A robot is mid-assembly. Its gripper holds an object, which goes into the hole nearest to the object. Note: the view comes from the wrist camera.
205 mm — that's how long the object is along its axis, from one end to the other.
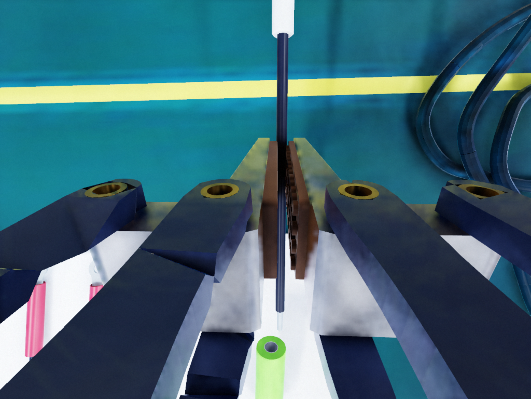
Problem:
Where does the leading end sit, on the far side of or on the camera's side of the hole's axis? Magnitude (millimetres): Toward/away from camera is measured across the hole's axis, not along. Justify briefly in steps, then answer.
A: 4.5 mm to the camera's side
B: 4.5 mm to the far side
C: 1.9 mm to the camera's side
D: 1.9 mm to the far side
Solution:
Leading end at (279, 329), hole at (271, 347)
Gap along the axis ≈ 8.2 mm
Pushed straight in, it lands at (279, 344)
Its miss has a component of 3.4 px away from the camera
Scale that way ≈ 1.75 px/mm
Offset = 3.4 / 1.75 = 1.9 mm
Answer: D
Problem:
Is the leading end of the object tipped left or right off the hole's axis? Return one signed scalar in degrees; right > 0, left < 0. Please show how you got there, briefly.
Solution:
Leading end at (279, 329)
50 mm back along its center line: (280, 223)
If it were straight, that would be at (284, 224)
The difference has a component of 4.0 px left
At about 2.46 px/mm, that's 4.0 / 2.46 = 1.6 mm
Its tail end leans asin(1.6 / 50) = 2° that way, so its leading end points right
Answer: 2
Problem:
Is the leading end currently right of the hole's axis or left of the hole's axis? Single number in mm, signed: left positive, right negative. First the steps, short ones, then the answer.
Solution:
Leading end at (279, 329), hole at (271, 347)
Gap along the axis ≈ 8.2 mm
Pushed straight in, it lands at (279, 344)
Its miss has a component of 7.7 px right
Scale that way ≈ 2.19 px/mm
Offset = 7.7 / 2.19 = 3.5 mm
Answer: -3.5
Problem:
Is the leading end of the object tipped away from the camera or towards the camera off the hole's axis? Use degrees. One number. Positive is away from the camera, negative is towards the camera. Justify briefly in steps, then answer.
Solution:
If it were straight, the object would be seen about 49° from end-on
It's seen about 50° from end-on
Its tail end leans 50 - 49 = 1° away from the camera, so its leading end points towards the camera
Answer: -1
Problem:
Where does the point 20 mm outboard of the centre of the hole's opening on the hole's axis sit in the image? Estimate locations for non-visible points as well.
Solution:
(272, 308)
